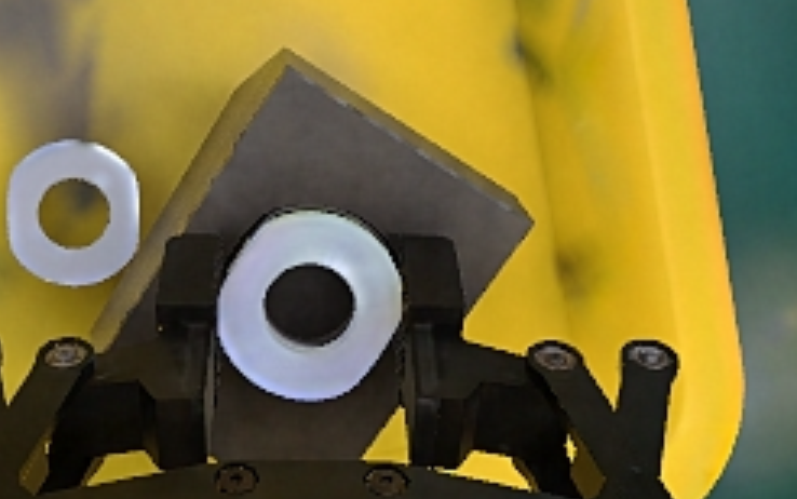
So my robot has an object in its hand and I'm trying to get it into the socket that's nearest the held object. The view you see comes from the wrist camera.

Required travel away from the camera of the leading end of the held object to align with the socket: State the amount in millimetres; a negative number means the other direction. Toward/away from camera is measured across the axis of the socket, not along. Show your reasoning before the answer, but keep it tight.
Leading end at (308, 294), socket at (307, 299)
Gap along the axis ≈ 3.5 mm
Pushed straight in, it lands at (308, 286)
Its miss has a component of 12.8 px towards the camera
Scale that way ≈ 6.1 px/mm
Offset = 12.8 / 6.1 = 2.1 mm
Final answer: 2.1
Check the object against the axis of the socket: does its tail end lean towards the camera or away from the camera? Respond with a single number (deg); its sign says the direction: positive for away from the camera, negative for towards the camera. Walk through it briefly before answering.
Leading end at (308, 294)
10 mm back along its center line: (309, 309)
If it were straight, that would be at (311, 319)
The difference has a component of 9.1 px towards the camera
At about 6.53 px/mm, that's 9.1 / 6.53 = 1.4 mm
Its tail end leans asin(1.4 / 10) = 8° that way, so its leading end points away from the camera
Final answer: -8
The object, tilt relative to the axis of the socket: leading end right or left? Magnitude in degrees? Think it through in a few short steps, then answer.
Leading end at (308, 294)
10 mm back along its center line: (309, 309)
If it were straight, that would be at (311, 319)
The difference has a component of 0.8 px left
At about 7.02 px/mm, that's 0.8 / 7.02 = 0.1 mm
Its tail end leans asin(0.1 / 10) = 1° that way, so its leading end points right
Final answer: 1° right
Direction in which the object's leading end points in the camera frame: [0.00, -0.22, 0.98]
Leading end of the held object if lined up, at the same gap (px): (308, 307)
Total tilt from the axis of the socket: 8°
